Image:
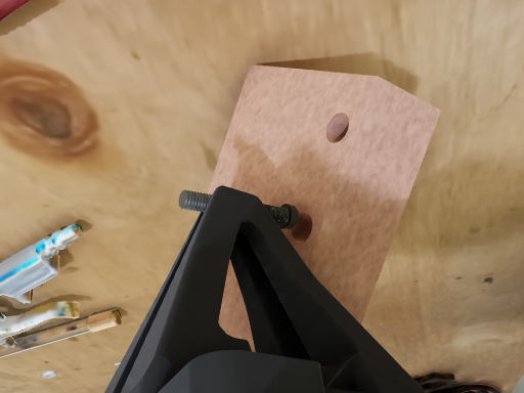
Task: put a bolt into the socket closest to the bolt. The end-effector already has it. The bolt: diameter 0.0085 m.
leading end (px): (293, 217)
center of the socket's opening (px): (301, 227)
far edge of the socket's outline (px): (292, 224)
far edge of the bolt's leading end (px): (286, 216)
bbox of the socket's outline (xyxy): [291, 212, 312, 242]
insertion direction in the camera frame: [0.79, 0.22, 0.57]
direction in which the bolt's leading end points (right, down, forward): [0.83, 0.16, 0.53]
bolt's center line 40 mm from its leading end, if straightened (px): (190, 191)
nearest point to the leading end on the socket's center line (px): (296, 226)
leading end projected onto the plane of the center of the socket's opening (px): (298, 219)

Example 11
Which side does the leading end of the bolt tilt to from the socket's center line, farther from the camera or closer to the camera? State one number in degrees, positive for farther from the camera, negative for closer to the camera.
-3

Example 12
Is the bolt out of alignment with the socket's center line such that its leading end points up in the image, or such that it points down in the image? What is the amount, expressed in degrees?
up, 4°

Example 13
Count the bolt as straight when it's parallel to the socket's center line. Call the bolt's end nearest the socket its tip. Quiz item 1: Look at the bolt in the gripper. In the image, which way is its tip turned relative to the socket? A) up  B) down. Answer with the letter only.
A

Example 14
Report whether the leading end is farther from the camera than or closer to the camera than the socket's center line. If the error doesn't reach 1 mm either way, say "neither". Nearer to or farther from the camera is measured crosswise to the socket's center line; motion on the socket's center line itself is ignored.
farther

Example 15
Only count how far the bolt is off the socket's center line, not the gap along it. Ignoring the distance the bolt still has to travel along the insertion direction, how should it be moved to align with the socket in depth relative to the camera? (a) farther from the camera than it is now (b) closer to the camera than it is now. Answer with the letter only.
b
